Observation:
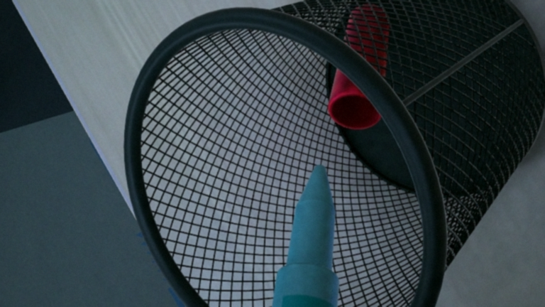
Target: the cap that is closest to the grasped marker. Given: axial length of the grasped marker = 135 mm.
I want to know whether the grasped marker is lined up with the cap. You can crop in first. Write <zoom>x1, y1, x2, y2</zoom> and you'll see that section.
<zoom>260, 70, 470, 280</zoom>
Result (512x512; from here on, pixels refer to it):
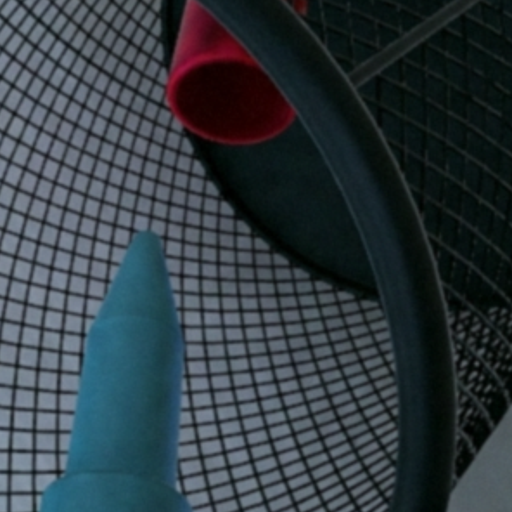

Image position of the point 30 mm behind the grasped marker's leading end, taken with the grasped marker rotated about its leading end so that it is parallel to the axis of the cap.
(105, 455)

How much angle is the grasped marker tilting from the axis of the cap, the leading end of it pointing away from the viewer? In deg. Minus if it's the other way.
-1.3

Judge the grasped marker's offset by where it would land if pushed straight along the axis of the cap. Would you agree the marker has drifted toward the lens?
No

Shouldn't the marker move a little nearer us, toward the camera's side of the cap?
Yes

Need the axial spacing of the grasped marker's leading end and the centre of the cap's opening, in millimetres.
21 mm

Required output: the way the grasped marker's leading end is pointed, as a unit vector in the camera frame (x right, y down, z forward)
[0.13, -0.79, 0.60]

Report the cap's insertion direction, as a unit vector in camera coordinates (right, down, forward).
[0.19, -0.76, 0.62]

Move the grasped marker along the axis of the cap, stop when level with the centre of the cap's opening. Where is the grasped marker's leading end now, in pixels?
(171, 108)

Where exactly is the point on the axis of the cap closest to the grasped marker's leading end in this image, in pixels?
(210, 230)

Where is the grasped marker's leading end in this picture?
(147, 236)

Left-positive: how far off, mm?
7 mm

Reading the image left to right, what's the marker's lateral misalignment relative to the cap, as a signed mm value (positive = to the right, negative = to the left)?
-7 mm

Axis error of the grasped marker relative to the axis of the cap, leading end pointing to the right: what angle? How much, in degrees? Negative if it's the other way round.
-3.6

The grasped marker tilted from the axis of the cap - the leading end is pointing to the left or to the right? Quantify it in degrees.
left, 3.6°

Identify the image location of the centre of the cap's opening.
(231, 101)
